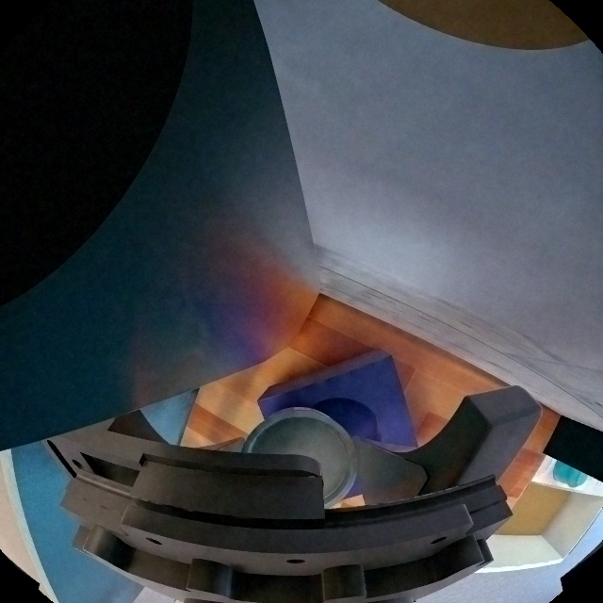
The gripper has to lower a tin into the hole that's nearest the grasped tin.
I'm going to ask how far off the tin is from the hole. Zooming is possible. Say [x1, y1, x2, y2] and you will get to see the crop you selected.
[180, 290, 480, 590]
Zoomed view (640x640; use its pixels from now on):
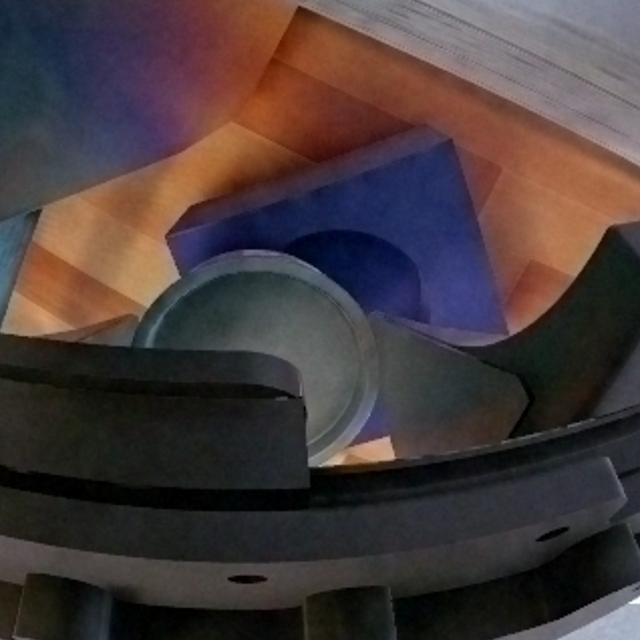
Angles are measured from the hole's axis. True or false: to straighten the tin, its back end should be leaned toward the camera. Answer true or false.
false
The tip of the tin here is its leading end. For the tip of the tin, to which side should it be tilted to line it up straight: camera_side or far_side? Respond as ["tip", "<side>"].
["tip", "camera_side"]
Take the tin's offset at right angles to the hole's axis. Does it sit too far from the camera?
Yes.
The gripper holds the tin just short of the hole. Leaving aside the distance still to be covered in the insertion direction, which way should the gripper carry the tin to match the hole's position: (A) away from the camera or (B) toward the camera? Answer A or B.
B
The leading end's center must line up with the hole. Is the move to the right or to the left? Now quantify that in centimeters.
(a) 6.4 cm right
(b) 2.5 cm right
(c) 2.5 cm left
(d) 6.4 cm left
b
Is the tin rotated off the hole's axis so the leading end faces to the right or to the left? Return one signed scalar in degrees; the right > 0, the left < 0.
-5
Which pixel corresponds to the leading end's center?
(254, 343)
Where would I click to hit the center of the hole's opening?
(335, 318)
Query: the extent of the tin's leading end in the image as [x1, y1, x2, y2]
[155, 249, 353, 430]
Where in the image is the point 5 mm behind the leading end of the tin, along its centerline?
(254, 348)
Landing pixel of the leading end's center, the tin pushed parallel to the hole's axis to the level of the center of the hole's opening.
(258, 326)
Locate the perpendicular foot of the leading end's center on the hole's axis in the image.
(337, 336)
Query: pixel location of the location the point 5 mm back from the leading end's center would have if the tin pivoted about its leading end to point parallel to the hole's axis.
(252, 351)
